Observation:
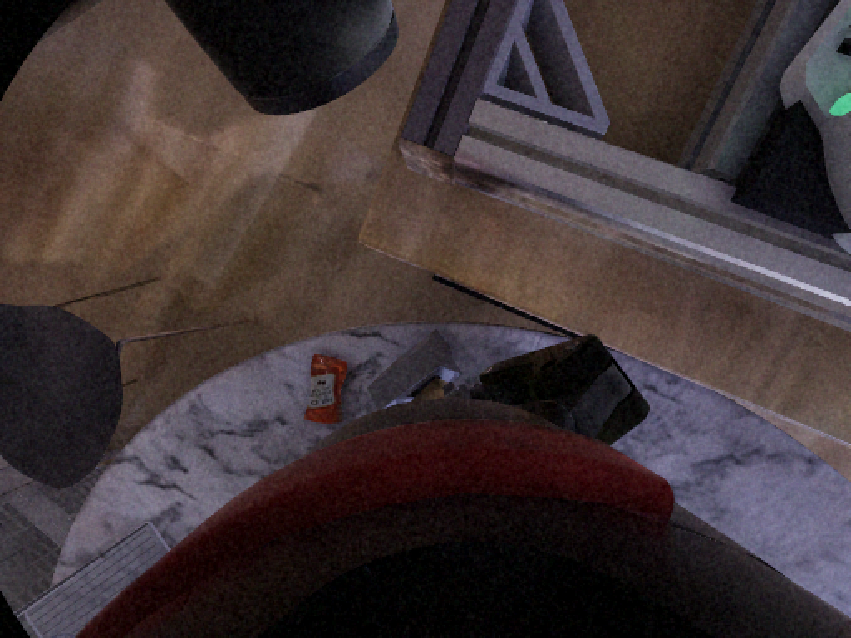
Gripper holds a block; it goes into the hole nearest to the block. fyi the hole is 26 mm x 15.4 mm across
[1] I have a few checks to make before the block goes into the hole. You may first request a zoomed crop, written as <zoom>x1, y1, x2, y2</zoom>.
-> <zoom>360, 320, 530, 490</zoom>
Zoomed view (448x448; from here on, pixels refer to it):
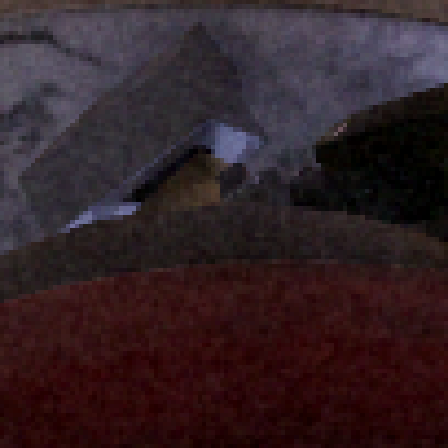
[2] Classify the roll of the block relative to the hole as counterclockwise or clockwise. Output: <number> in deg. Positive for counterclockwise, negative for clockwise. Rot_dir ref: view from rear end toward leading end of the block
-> 5
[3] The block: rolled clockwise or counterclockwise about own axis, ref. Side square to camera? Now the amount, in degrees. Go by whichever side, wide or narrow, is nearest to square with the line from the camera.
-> counterclockwise, 22 degrees
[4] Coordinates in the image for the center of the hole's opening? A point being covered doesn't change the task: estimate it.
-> [166, 176]
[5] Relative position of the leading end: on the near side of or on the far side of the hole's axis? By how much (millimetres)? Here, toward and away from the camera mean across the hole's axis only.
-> Hard to tell from this view: probably between 4 mm to the near side and 15 mm to the far side. A closer look or another angle would help.
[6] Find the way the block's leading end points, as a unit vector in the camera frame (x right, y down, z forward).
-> [-0.43, -0.59, 0.68]
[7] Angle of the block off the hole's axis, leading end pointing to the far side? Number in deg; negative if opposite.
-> 17
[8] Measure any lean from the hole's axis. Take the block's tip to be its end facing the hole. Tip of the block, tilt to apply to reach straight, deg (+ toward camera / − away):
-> 17°
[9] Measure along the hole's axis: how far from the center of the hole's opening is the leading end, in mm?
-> 5 mm
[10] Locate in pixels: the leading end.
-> [181, 188]
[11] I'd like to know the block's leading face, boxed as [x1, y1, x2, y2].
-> [129, 148, 230, 225]
